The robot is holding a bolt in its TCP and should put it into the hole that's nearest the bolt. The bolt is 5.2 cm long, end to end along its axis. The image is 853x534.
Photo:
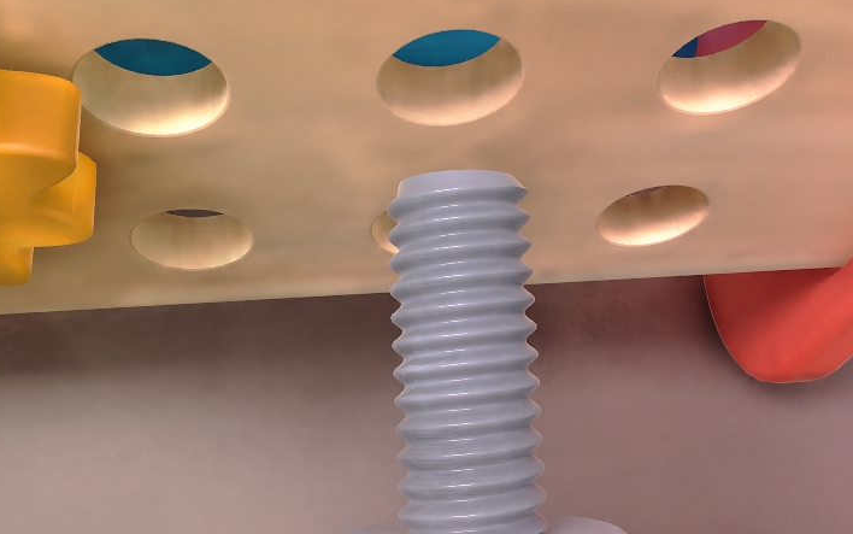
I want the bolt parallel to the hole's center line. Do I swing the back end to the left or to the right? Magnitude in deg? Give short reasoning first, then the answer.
Leading end at (460, 180)
30 mm back along its center line: (474, 454)
If it were straight, that would be at (497, 439)
The difference has a component of 27.1 px to the left
At about 9.82 px/mm, that's 27.1 / 9.82 = 2.8 mm
Its back end leans asin(2.8 / 30) = 5° that way, so its leading end points to the right
So: 5° right
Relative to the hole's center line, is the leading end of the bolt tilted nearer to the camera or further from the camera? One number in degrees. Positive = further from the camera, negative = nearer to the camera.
-23
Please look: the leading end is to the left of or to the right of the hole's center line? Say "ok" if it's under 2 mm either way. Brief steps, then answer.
Leading end at (460, 180), hole at (450, 79)
Gap along the axis ≈ 14.7 mm
Pushed straight in, it lands at (446, 78)
Its miss has a component of 4.3 px to the left
Scale that way ≈ 8.37 px/mm
Offset = 4.3 / 8.37 = 0.5 mm
So: ok
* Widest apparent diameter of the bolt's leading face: 129 px
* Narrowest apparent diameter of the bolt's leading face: 25 px
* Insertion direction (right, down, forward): [-0.10, -0.86, 0.50]
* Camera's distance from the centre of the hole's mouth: 11.6 cm
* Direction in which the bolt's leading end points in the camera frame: [-0.04, -0.99, 0.13]
